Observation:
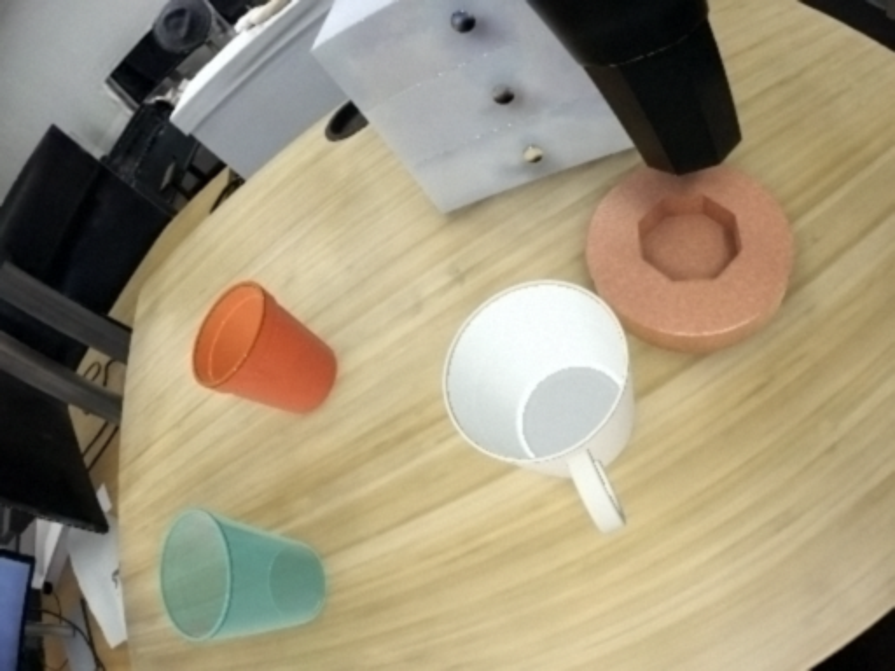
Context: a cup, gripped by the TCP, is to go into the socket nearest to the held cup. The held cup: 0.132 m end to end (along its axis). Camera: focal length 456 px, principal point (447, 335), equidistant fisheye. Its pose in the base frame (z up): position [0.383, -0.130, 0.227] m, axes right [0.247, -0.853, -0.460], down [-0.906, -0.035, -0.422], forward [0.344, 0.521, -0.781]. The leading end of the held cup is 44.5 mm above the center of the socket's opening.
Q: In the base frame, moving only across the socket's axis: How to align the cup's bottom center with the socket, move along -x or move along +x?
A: -x

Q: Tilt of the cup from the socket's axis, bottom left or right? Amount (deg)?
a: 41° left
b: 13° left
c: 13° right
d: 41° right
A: c

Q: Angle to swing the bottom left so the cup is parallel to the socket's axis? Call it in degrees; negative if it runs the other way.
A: 13

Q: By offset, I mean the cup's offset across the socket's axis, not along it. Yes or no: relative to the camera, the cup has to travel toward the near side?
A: Yes

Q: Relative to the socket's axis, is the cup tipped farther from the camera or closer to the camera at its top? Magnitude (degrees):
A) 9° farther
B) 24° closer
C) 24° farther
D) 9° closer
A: A

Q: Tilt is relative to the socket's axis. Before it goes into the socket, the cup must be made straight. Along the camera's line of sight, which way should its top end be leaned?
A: Toward the camera

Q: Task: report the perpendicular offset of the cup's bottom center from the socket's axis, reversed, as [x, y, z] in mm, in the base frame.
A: [-24.3, 5.7, 0.0]

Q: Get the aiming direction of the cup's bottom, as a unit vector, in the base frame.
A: [-0.14, -0.23, -0.96]

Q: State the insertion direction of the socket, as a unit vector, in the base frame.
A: [0.00, 0.00, -1.00]

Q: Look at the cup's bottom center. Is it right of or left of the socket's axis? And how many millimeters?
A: 6.0 mm right

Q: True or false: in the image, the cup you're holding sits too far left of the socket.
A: False

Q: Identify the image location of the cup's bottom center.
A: (692, 142)

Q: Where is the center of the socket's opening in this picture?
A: (688, 235)

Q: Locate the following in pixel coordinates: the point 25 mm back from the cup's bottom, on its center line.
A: (674, 100)

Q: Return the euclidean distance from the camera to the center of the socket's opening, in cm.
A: 25.6 cm

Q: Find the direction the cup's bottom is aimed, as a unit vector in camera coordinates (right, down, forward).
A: [0.61, 0.54, 0.58]

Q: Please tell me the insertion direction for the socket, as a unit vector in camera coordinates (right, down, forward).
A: [0.46, 0.42, 0.78]

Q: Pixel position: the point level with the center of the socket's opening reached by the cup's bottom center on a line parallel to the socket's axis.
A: (697, 200)

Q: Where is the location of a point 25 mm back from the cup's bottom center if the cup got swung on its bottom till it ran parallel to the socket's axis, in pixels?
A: (686, 102)
